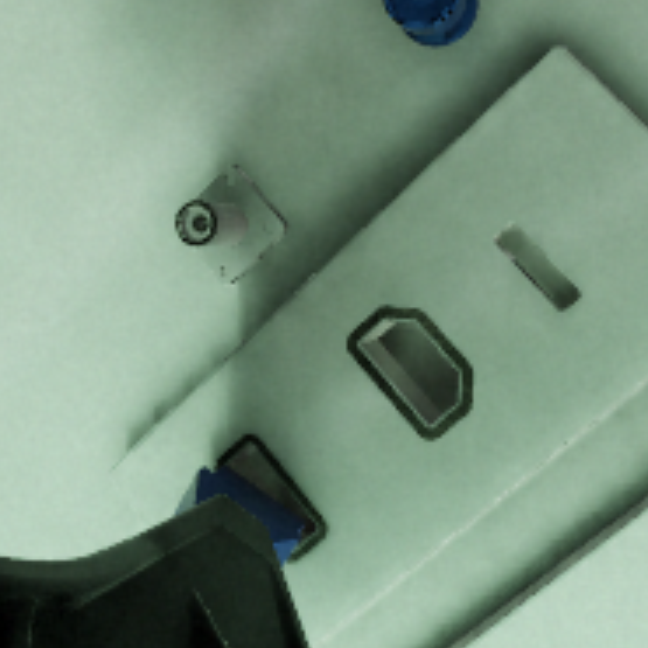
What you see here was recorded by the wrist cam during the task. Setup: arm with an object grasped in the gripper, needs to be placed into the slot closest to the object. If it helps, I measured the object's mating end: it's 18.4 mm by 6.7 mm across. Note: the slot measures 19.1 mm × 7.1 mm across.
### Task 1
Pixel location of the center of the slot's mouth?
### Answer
(269, 497)
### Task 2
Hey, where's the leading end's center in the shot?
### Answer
(256, 507)
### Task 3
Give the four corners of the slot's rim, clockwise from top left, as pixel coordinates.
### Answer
(224, 468), (250, 444), (316, 528), (289, 551)
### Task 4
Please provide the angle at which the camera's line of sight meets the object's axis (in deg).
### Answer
25°
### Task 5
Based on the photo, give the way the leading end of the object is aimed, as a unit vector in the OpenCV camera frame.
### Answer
[0.34, -0.04, 0.94]
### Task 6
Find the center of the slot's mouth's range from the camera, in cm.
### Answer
19.1 cm
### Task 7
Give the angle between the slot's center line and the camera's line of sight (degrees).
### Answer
25°
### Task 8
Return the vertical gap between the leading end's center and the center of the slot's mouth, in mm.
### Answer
1.3 mm
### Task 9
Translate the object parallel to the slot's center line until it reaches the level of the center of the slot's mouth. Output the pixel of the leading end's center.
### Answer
(259, 505)
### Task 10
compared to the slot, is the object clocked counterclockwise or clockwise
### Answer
counterclockwise
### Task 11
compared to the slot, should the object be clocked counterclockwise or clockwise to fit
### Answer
clockwise
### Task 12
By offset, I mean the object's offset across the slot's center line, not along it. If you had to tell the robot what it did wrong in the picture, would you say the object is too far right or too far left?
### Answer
I'd say it's too far left.
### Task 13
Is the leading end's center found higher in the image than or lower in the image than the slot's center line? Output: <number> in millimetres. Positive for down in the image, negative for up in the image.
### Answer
1.6
